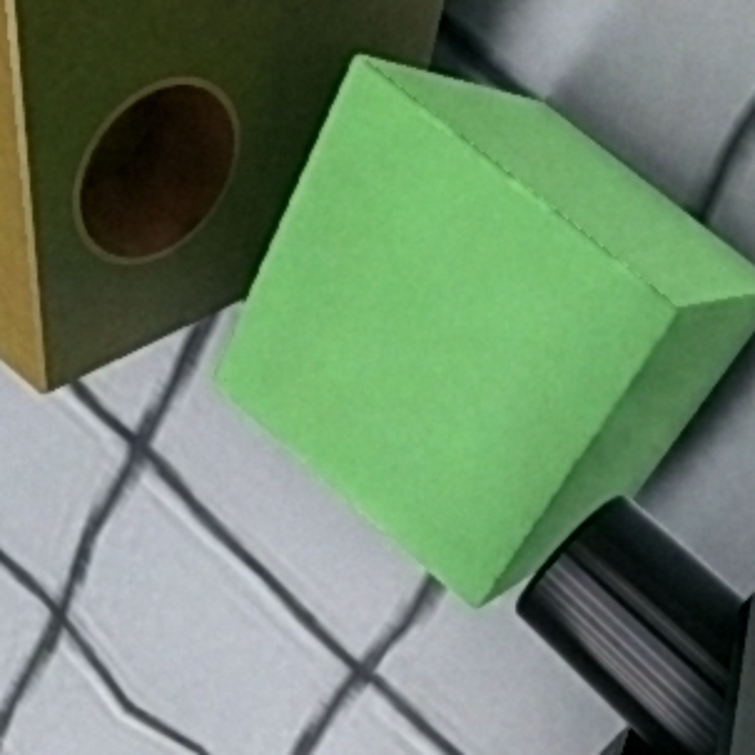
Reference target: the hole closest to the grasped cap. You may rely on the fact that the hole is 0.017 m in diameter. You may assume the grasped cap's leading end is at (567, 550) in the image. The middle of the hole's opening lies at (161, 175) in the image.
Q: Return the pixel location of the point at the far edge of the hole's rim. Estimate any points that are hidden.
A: (207, 214)
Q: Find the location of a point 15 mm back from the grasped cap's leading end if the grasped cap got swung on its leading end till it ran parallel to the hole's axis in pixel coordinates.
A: (706, 664)
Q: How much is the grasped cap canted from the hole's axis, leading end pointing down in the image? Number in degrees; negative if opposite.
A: -3.6
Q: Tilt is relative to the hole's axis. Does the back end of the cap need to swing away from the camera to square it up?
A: No
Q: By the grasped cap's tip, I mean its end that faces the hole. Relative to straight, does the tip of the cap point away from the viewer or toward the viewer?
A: toward
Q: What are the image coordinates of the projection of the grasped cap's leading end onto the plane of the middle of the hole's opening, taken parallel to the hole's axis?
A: (146, 208)
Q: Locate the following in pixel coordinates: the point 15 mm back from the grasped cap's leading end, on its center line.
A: (698, 672)
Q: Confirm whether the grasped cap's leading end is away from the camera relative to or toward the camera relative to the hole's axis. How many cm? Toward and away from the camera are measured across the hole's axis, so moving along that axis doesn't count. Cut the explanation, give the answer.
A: Away, 0.11 cm
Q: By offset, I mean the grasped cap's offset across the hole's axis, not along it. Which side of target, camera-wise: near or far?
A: Far.
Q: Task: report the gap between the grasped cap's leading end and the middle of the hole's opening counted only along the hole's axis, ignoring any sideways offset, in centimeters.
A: 4.99 cm
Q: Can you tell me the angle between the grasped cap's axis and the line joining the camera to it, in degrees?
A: 82.7°
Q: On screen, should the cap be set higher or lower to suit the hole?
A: higher
